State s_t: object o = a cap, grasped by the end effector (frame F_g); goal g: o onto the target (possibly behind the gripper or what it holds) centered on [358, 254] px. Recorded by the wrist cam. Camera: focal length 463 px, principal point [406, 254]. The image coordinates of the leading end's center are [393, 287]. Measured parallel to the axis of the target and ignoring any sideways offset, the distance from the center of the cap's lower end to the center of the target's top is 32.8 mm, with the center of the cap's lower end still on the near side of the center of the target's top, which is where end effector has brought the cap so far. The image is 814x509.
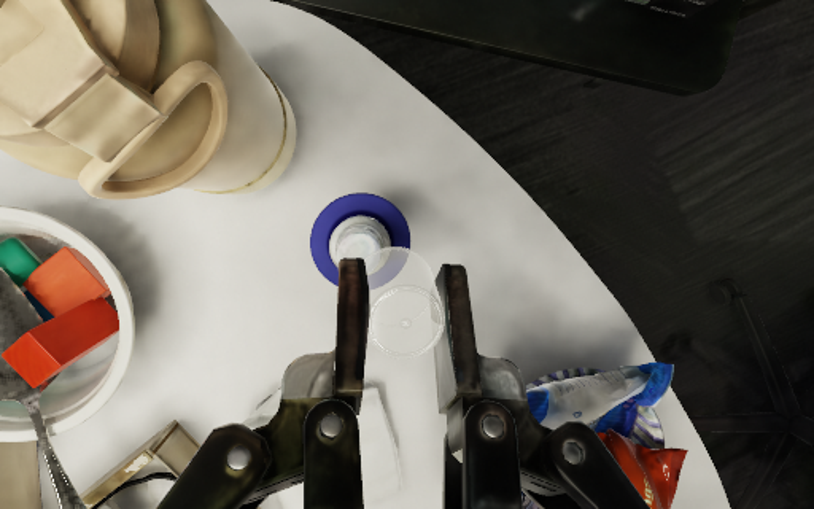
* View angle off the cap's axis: 17 deg
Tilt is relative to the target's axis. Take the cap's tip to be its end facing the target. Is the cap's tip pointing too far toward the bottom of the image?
No
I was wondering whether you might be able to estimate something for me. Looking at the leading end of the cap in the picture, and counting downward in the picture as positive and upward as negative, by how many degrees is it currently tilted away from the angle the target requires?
-6°
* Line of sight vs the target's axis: 6 deg
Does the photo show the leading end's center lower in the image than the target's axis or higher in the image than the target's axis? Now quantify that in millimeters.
Lower, 7.4 mm
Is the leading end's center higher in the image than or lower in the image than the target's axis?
Lower
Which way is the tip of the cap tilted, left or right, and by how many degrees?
Left, 2 degrees
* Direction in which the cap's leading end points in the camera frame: [-0.13, -0.21, 0.97]
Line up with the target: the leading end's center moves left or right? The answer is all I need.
Left
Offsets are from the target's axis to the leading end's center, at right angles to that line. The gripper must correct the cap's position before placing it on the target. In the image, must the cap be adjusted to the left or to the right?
To the left
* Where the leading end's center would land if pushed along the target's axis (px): [388, 272]
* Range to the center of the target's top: 18.3 cm
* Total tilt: 6 deg
